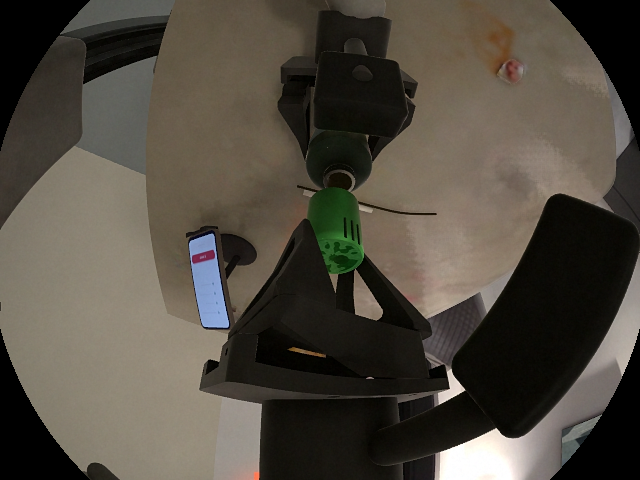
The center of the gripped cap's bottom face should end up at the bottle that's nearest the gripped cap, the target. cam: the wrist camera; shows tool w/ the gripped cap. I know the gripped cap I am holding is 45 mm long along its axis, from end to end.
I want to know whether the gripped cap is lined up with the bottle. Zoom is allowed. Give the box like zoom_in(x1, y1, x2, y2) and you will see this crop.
zoom_in(270, 150, 400, 280)
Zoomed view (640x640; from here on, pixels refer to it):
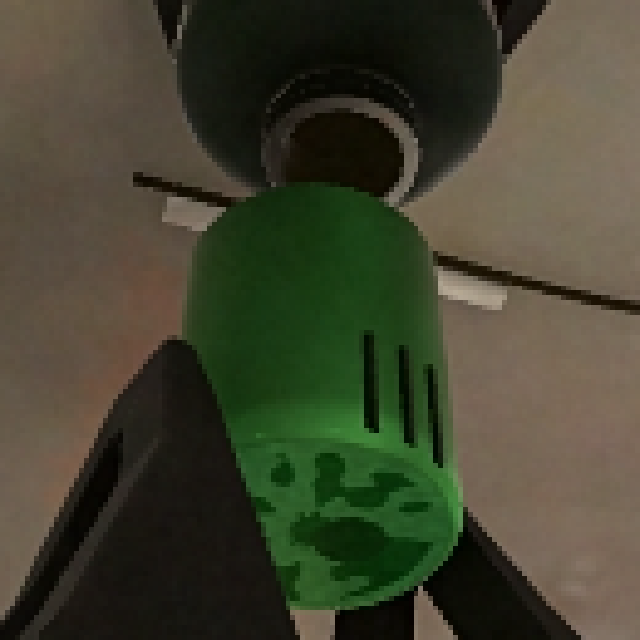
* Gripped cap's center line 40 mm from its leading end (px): [310, 498]
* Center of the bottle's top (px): [341, 165]
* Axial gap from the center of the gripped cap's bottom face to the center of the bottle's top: 27.6 mm
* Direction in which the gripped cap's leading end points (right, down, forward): [0.05, -0.76, 0.65]
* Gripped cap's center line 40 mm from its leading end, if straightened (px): [307, 499]

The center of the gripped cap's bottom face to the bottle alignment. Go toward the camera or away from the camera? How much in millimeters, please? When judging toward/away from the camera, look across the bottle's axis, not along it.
Toward, 1.7 mm

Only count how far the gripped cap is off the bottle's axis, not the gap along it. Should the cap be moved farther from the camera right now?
No
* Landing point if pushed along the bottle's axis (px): [313, 173]
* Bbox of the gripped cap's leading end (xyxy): [187, 181, 436, 370]
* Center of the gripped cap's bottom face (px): [312, 283]
